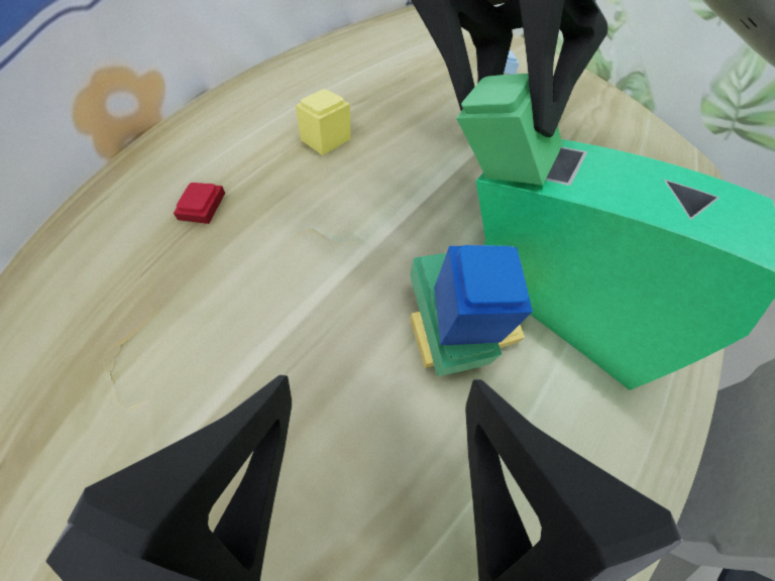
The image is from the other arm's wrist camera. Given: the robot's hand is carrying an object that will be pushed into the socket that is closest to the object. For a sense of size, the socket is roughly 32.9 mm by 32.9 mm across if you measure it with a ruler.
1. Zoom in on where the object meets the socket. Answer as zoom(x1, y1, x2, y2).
zoom(430, 30, 630, 230)
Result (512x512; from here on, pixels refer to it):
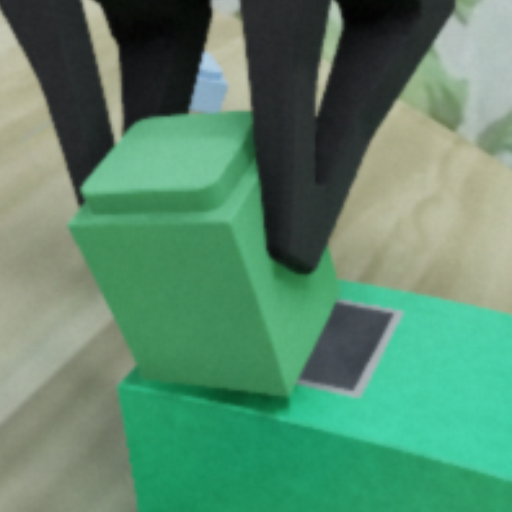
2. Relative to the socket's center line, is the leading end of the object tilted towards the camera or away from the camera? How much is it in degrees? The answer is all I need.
8° away
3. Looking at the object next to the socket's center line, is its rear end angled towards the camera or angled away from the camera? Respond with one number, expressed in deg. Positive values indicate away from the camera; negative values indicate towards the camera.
-8
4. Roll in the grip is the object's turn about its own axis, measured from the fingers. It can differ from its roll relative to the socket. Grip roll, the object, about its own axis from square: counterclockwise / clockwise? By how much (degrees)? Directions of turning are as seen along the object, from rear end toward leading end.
0°
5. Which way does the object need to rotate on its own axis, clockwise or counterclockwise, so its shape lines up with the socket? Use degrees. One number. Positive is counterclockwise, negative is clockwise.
2
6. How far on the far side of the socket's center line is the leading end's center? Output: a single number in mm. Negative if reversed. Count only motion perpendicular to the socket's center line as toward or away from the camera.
-9
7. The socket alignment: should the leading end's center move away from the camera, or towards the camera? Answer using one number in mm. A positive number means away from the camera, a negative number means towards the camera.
9
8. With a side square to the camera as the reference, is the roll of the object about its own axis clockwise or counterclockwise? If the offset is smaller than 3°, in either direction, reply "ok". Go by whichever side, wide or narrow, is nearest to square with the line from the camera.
Clockwise
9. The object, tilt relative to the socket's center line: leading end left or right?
Right
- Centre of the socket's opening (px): (300, 334)
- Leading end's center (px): (244, 336)
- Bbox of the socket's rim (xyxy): [197, 289, 394, 391]
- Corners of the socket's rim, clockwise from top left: (254, 289), (394, 313), (353, 391), (197, 359)
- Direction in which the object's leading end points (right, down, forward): [0.51, 0.51, 0.69]
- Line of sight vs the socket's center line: 60°
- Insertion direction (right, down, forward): [0.30, 0.64, 0.71]
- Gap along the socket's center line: 5 mm
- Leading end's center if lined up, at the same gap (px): (298, 313)
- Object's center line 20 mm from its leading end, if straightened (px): (234, 244)
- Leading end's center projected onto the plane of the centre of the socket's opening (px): (246, 357)
